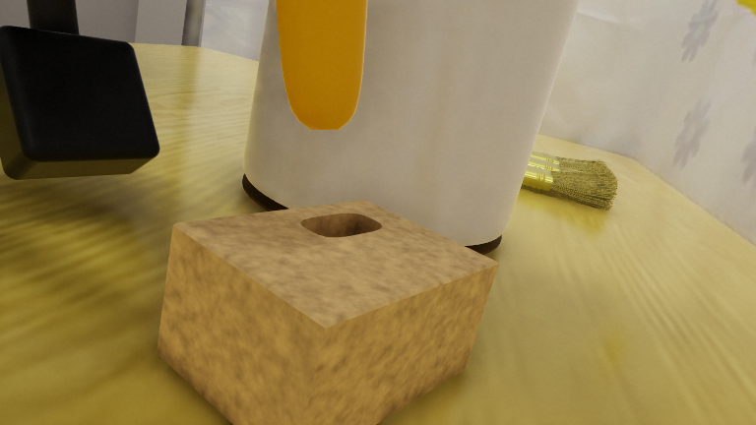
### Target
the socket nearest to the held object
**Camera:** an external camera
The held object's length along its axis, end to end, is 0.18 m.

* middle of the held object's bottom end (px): (324, 129)
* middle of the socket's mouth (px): (342, 224)
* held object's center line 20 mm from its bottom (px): (323, 28)

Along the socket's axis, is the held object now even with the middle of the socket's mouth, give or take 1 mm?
no
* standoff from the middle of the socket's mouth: 23.2 mm
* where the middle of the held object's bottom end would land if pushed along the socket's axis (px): (303, 233)
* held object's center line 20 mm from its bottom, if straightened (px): (345, 29)

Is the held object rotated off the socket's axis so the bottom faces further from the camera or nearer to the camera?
nearer

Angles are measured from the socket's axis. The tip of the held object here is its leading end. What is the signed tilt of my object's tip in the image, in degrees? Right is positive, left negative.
13°

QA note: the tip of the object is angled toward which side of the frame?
Right

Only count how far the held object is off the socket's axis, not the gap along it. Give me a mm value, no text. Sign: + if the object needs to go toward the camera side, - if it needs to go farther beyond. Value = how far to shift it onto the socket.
-11.3
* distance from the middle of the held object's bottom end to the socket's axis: 14.0 mm
